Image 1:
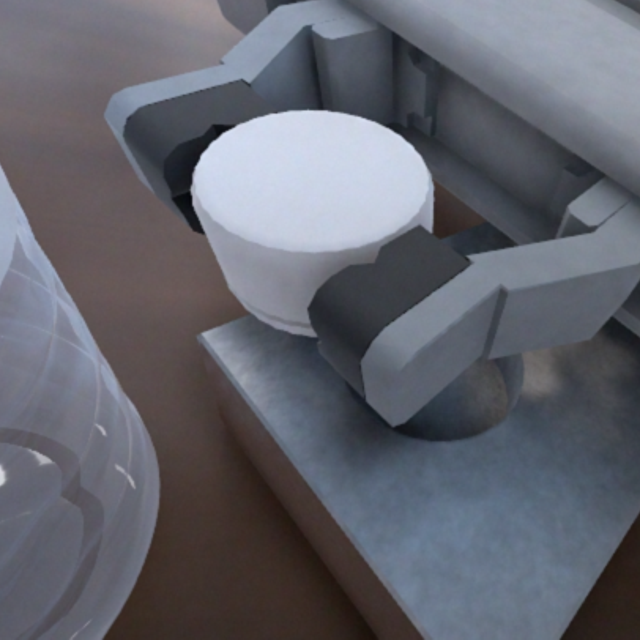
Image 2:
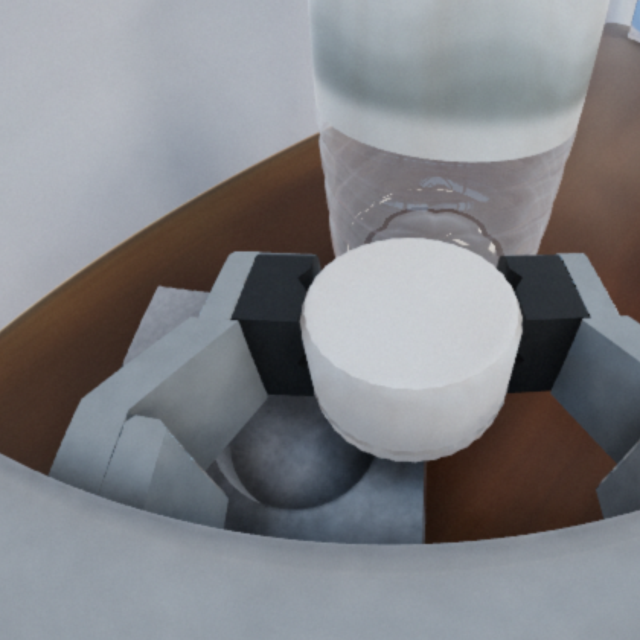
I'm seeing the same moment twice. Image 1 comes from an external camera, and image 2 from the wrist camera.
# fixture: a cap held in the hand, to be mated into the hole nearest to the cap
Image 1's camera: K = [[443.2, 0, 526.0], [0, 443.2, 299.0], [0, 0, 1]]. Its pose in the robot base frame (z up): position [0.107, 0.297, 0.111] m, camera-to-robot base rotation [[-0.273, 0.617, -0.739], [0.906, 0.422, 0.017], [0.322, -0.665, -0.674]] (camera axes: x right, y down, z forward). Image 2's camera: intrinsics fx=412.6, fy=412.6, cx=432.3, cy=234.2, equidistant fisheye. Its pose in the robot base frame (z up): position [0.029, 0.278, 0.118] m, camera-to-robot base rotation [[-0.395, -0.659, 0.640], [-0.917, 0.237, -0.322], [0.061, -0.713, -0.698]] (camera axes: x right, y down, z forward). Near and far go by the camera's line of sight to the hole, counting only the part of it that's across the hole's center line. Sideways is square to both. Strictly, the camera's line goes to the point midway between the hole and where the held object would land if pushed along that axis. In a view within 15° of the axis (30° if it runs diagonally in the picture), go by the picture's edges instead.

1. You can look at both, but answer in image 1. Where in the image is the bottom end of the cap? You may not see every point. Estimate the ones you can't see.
(335, 258)
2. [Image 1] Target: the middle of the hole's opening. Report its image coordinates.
(438, 355)
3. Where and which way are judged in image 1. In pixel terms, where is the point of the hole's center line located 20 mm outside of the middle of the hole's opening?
(463, 277)
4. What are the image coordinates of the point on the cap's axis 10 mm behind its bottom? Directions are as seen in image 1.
(328, 215)
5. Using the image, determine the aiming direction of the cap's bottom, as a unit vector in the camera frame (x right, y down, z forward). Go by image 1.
[-0.22, 0.58, 0.78]
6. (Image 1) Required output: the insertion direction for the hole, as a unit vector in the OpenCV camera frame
[-0.32, 0.66, 0.67]
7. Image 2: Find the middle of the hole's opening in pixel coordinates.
(291, 423)
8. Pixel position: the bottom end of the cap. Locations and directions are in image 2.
(410, 377)
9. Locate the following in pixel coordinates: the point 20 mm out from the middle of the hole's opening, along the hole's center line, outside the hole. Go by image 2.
(259, 374)
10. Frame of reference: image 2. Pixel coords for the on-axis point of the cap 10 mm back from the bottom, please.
(410, 338)
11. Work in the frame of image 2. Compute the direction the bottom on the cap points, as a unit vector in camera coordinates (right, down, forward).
[-0.05, 0.82, 0.57]
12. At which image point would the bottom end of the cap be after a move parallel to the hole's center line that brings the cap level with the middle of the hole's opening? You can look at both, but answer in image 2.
(409, 399)
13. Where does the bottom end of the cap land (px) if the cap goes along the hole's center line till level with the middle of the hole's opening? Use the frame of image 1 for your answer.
(334, 295)
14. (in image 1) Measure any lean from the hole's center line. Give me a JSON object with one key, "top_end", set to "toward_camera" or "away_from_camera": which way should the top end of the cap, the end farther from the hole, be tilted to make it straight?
{"top_end": "away_from_camera"}
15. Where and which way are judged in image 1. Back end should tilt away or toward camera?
away
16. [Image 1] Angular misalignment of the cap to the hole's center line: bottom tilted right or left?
right
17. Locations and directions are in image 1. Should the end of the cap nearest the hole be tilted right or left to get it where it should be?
left
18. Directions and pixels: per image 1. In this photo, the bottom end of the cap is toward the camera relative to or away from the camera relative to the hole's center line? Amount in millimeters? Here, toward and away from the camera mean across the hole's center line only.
10 mm away
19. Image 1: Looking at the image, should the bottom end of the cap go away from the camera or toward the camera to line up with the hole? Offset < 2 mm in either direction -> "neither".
toward
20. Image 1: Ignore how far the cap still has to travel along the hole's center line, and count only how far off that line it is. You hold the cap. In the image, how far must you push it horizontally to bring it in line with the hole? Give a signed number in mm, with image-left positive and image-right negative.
-20 mm
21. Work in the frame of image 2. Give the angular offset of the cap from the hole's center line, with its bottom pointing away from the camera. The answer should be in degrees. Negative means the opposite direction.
-9
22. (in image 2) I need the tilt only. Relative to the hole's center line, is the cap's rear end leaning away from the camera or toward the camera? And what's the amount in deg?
9 deg away
